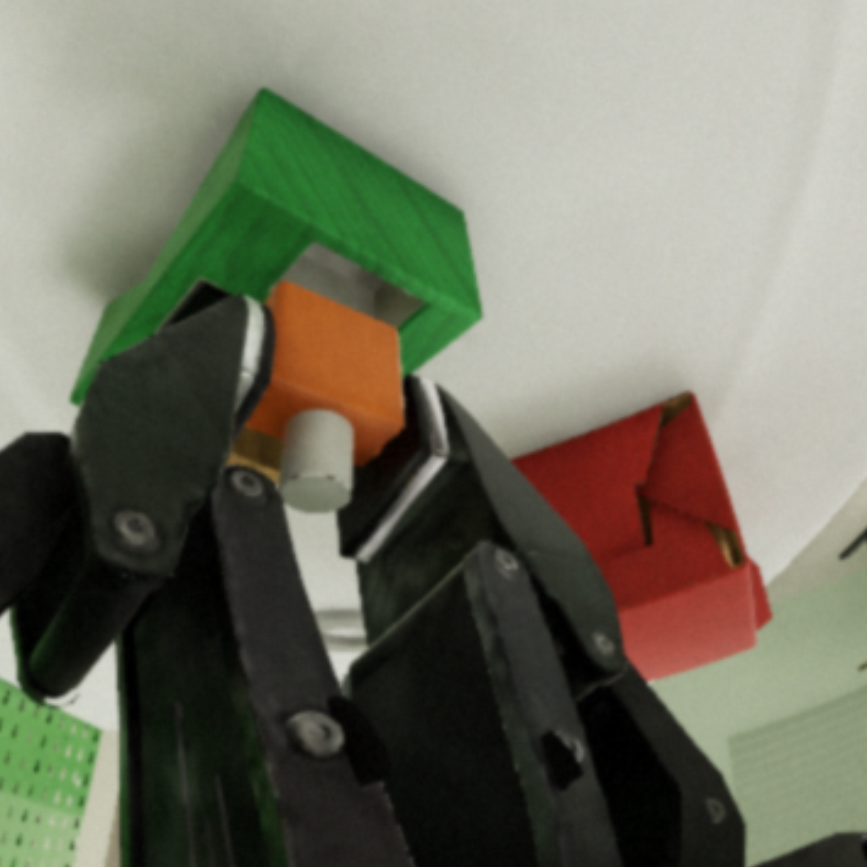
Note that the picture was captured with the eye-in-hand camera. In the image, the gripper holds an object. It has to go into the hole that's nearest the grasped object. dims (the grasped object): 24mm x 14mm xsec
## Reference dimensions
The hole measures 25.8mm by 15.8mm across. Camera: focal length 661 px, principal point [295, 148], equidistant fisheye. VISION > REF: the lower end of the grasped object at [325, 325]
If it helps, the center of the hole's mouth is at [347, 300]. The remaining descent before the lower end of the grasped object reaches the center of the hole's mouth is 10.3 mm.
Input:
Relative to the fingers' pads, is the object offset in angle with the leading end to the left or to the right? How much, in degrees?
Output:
0°

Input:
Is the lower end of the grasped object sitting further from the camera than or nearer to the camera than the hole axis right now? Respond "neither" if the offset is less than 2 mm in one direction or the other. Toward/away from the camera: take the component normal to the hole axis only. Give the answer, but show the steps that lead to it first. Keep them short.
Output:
Leading end at [325, 325], hole at [347, 300]
Gap along the axis ≈ 10.3 mm
Pushed straight in, it lands at [327, 284]
Its miss has a component of 14.7 px nearer to the camera
Scale that way ≈ 3.74 px/mm
Offset = 14.7 / 3.74 = 3.9 mm
So: nearer

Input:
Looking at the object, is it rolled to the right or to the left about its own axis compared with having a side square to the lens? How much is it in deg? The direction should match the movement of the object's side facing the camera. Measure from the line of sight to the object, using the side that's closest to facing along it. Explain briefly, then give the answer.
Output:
Across its leading end, its midline runs from [265, 299] to [381, 348]
Square to the camera, that would run from [259, 321] to [390, 328]
So it's rolled about 26° to the right
So: right, 26°

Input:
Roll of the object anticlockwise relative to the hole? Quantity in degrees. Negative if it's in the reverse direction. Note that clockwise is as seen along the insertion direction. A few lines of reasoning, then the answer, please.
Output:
Across its leading end, its midline runs from [265, 299] to [381, 348]
Matched to the hole, that would run from [269, 294] to [376, 353]
So it's rolled about 7° anticlockwise
So: 7

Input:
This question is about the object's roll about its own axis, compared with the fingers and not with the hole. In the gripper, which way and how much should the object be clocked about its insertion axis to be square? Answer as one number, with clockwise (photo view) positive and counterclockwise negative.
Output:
3°

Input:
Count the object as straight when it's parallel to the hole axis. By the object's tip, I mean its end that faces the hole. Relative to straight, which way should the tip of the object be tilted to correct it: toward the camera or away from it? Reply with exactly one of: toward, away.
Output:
toward

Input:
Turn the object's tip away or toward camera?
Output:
toward

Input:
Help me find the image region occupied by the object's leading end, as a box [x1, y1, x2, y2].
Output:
[250, 273, 400, 370]

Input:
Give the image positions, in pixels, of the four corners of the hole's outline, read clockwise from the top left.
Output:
[314, 242], [428, 304], [375, 349], [265, 294]

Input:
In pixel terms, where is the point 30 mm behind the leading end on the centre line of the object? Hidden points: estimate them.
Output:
[316, 461]

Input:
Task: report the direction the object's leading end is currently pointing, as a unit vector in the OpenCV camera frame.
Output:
[0.07, -0.44, 0.90]

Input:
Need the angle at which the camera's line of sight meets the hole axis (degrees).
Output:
45°

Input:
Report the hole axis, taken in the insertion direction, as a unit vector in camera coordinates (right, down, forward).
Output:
[0.08, -0.54, 0.84]

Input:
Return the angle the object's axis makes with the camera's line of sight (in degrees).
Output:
41°
